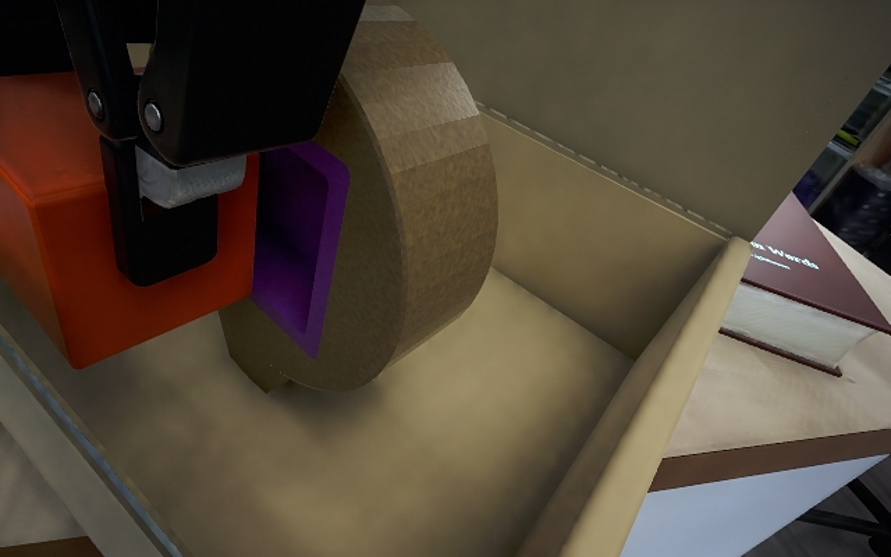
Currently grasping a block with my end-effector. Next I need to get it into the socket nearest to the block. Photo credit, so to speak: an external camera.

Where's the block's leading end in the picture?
(205, 185)
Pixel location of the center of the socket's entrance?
(253, 215)
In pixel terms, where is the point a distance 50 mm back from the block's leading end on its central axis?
(6, 237)
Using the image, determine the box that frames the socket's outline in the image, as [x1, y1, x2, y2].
[196, 79, 329, 337]
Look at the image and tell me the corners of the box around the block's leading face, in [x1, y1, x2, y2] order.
[152, 63, 262, 296]
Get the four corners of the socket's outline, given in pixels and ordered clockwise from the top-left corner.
(196, 79), (329, 179), (305, 337), (201, 240)
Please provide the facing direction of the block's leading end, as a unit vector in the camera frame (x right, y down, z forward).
[0.61, -0.37, 0.70]
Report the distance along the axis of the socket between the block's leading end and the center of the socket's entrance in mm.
1 mm
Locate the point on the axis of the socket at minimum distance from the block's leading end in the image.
(250, 216)
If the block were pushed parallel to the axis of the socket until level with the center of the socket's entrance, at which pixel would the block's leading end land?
(209, 184)
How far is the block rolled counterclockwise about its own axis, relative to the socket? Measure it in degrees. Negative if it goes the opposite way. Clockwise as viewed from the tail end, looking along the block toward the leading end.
-1
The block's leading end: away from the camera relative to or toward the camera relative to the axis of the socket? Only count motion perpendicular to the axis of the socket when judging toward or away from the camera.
Away
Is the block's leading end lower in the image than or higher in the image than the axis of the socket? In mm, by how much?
Higher, 12 mm
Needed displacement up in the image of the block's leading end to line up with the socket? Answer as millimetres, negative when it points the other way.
-12
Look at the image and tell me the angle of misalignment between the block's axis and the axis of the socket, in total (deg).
1°
